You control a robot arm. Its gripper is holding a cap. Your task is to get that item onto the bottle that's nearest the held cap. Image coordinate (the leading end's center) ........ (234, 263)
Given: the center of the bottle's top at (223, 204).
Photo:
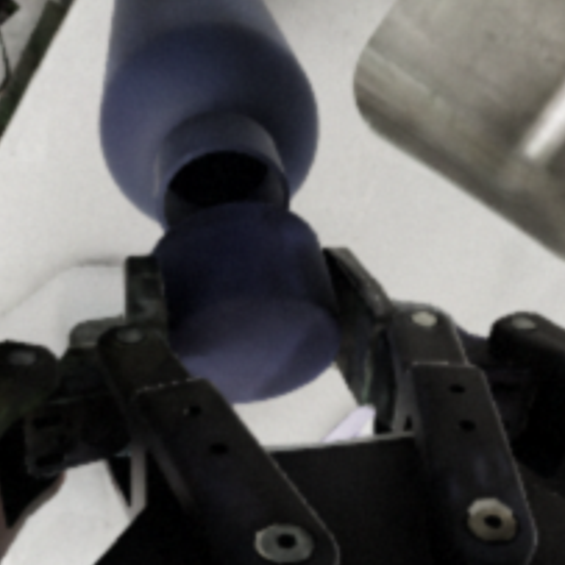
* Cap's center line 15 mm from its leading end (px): (243, 312)
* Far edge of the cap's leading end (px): (242, 315)
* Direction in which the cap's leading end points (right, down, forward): [-0.02, -0.71, 0.71]
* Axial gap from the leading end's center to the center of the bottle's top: 24.9 mm
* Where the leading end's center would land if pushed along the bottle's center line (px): (224, 209)
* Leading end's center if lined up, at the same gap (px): (232, 258)
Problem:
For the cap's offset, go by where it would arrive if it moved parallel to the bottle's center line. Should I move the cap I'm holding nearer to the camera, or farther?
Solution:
I should move it nearer.
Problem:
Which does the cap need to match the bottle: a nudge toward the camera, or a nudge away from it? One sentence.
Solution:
It needs a nudge toward the camera.
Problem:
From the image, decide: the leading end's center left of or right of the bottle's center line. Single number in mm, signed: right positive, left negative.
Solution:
0.1
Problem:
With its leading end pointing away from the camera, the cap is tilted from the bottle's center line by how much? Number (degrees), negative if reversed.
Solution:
-13
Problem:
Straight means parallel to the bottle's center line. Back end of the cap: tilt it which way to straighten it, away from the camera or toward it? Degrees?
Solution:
Toward the camera, 13°
